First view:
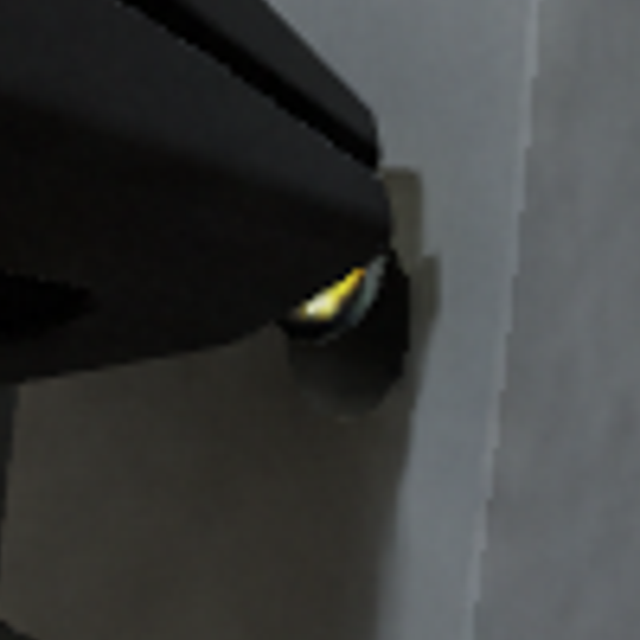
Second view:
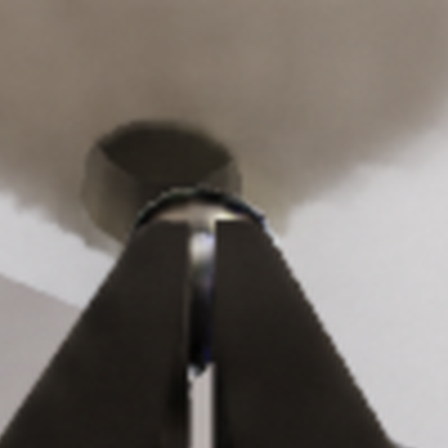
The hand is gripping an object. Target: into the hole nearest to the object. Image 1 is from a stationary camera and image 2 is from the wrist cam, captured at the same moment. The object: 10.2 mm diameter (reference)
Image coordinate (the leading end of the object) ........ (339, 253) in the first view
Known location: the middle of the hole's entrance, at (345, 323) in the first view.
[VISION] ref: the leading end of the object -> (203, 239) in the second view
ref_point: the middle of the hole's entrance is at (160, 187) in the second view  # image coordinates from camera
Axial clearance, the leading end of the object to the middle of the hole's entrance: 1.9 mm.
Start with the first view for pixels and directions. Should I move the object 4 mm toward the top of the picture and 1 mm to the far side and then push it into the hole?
Not yet. That move goes the wrong way. Move the object 4 mm toward the bottom of the picture and 1 mm to the far side. Then guide it straight in.
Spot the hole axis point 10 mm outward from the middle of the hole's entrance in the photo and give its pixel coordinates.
(202, 309)
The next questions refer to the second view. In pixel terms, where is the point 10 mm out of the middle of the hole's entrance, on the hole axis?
(149, 287)
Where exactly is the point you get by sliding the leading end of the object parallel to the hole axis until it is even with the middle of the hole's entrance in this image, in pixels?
(204, 221)
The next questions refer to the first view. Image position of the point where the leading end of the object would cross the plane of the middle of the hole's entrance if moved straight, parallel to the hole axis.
(364, 257)
